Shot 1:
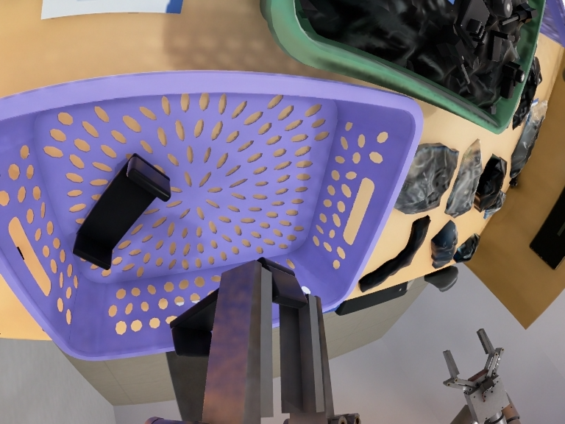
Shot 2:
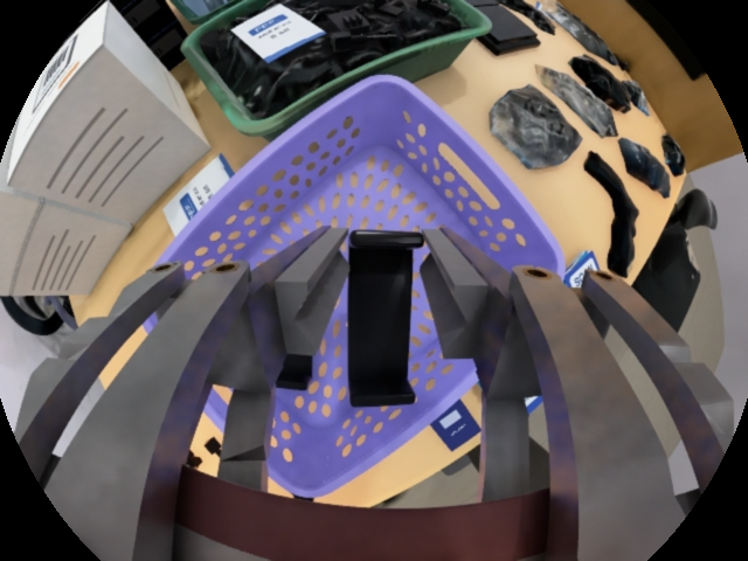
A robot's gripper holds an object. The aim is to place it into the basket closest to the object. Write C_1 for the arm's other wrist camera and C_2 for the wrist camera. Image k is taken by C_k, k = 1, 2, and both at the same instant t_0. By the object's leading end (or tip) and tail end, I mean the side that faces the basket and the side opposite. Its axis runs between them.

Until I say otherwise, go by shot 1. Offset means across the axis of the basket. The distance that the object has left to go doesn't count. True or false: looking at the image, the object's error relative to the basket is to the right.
True
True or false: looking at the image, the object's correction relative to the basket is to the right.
False
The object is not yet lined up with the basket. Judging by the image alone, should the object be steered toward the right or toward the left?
Toward the left
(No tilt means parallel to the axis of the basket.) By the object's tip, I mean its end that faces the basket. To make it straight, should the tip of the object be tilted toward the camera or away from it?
The tip should be tilted 8° away from the camera.
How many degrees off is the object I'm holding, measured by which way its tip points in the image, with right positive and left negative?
2°
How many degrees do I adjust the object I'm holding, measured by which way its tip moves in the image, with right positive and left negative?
-2°
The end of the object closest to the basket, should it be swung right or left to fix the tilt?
It should be swung left.
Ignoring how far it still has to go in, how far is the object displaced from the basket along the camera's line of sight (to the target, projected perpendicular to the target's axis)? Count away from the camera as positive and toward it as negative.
+23.5 mm
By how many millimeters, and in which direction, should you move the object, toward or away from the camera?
23.5 mm toward the camera
